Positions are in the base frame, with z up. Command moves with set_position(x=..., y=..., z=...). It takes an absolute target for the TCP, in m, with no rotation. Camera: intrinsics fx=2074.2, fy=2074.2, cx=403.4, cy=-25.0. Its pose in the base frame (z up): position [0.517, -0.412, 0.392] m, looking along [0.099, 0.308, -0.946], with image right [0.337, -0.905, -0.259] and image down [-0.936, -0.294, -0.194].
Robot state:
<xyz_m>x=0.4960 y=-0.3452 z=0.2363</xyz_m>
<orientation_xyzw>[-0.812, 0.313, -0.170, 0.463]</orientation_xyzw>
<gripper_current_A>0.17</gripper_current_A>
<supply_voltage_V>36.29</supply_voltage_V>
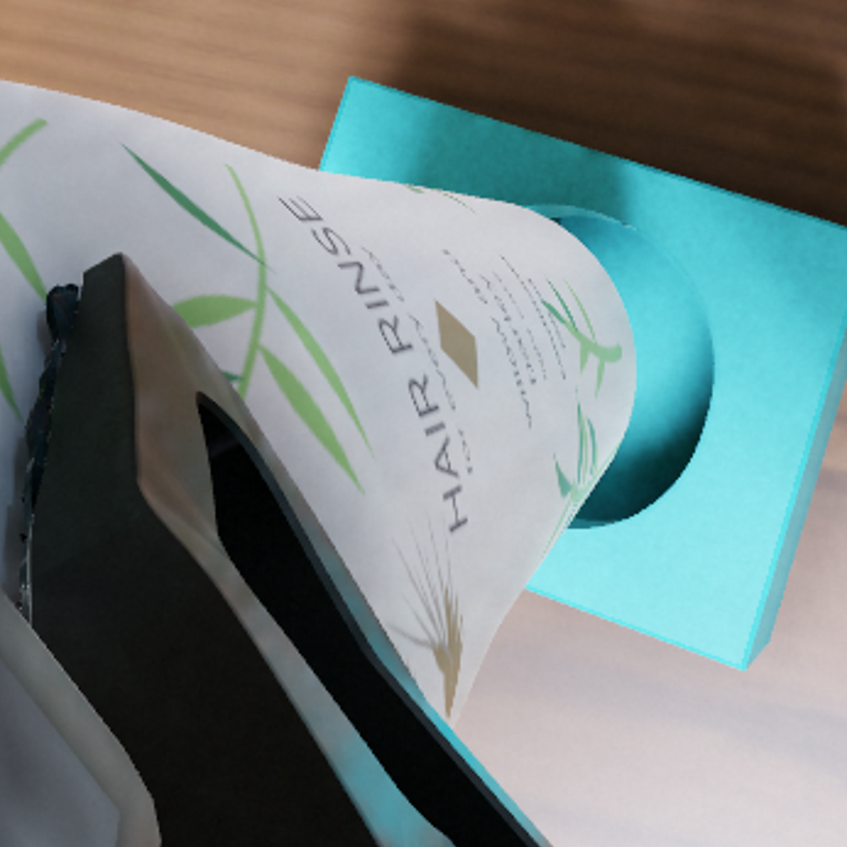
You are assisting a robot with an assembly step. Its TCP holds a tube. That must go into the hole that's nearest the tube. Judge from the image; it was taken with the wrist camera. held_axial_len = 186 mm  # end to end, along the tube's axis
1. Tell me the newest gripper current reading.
0.17 A

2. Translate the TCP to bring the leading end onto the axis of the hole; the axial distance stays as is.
set_position(x=0.4990, y=-0.3514, z=0.2363)
